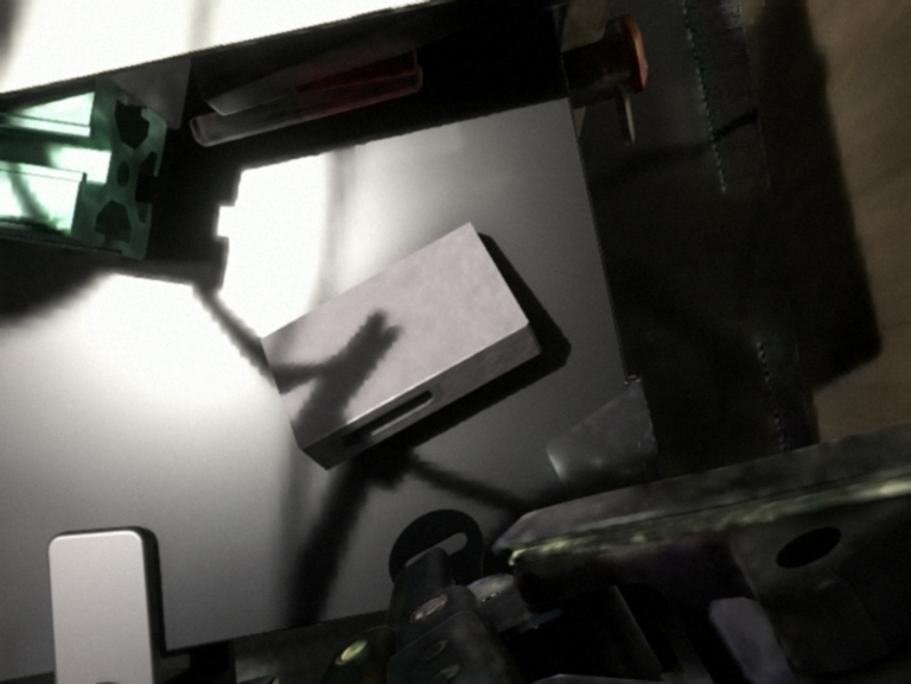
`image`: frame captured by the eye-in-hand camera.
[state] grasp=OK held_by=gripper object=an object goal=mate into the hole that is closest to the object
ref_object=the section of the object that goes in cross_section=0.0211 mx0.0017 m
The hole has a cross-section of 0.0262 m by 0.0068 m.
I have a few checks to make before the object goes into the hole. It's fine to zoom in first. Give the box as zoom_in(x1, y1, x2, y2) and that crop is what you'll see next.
zoom_in(260, 290, 620, 650)
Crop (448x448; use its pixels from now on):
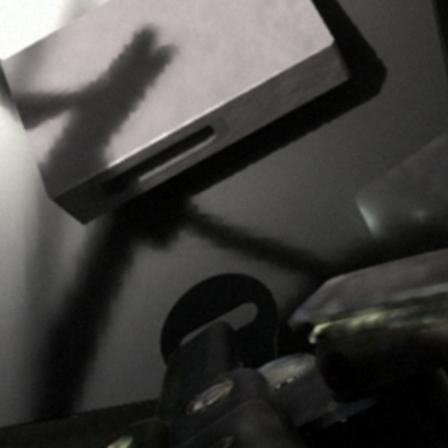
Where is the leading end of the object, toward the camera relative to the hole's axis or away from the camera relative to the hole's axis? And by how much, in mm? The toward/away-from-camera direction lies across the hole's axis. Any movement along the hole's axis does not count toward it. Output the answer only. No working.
toward, 13.0 mm
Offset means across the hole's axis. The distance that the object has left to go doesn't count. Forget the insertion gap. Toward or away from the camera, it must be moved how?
Away from the camera
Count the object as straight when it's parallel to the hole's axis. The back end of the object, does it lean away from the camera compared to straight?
No
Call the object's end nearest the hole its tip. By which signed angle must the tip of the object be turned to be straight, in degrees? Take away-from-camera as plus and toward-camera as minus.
-15°
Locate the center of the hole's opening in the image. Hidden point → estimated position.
[158, 162]
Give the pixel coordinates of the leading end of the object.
[201, 282]
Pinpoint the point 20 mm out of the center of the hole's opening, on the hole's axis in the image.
[194, 245]
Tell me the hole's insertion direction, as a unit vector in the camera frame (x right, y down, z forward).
[-0.39, -0.75, 0.54]
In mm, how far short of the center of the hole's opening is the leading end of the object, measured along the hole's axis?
33.1 mm
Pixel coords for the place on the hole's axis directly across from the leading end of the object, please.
[220, 305]
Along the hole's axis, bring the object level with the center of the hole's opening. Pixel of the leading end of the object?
[137, 134]
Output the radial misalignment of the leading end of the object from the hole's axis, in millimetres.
13.1 mm
